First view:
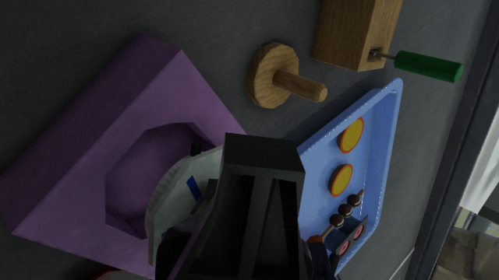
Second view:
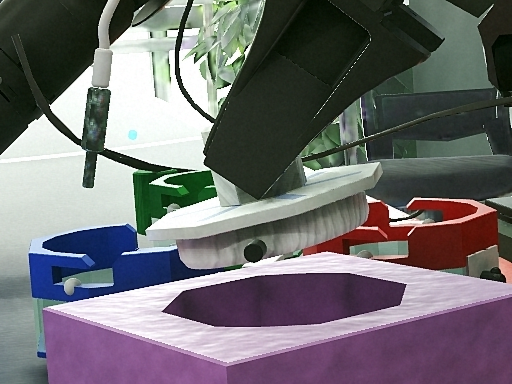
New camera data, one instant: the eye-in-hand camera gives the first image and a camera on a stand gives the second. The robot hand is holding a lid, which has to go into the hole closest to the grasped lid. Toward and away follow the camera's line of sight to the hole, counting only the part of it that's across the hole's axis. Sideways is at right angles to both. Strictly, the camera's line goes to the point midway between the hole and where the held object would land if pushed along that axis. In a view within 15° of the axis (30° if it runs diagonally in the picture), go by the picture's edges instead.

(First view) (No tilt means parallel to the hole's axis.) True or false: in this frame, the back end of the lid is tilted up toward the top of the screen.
True

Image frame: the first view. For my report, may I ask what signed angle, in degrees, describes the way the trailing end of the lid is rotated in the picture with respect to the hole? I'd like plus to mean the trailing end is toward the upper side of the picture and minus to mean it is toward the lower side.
+9°

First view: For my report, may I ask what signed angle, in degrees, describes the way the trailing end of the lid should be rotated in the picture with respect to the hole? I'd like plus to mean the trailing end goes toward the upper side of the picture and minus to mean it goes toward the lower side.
-9°

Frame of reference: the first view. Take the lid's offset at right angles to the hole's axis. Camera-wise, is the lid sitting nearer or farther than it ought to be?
farther

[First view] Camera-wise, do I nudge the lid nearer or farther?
nearer

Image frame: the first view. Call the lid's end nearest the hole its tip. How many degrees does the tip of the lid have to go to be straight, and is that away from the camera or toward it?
7°, away from the camera
